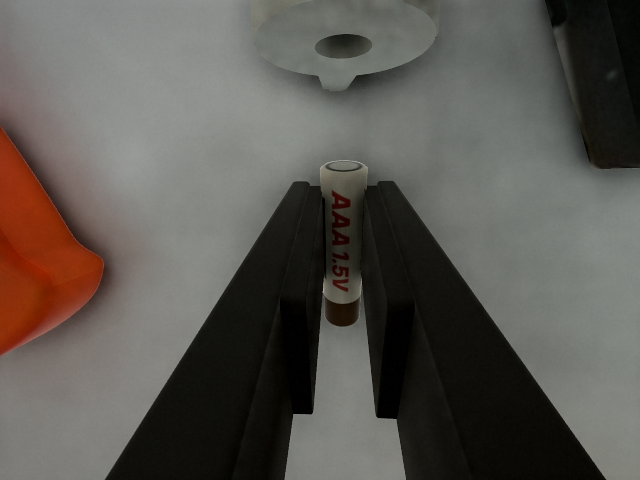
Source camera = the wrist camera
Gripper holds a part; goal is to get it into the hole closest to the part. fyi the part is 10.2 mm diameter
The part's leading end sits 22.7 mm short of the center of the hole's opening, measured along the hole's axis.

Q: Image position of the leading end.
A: [343, 165]
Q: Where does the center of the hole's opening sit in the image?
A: [343, 47]
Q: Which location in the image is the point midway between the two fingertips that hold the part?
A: [342, 227]
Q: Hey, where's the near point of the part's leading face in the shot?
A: [343, 173]
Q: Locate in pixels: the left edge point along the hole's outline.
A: [314, 48]
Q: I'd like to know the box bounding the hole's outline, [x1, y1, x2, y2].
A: [314, 34, 372, 58]
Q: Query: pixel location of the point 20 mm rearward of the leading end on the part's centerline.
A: [342, 245]
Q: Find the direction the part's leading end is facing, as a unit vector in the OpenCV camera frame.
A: [-0.03, -0.86, -0.50]
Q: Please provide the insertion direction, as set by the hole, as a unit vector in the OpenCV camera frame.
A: [-0.01, -0.98, -0.20]
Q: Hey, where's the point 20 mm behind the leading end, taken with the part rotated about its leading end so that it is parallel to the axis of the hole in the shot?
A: [343, 256]
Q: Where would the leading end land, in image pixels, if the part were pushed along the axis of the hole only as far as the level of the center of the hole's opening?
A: [344, 48]
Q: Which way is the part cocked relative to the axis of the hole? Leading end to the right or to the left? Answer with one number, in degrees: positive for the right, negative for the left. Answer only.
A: 0.6
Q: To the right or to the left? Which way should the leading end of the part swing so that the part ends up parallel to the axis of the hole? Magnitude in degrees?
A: 0.6° left
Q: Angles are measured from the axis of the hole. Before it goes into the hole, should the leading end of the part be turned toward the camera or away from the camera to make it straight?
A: away
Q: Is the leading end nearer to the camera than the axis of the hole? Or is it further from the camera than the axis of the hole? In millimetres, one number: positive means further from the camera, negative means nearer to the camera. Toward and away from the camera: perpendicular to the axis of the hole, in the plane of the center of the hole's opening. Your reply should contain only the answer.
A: 0.5
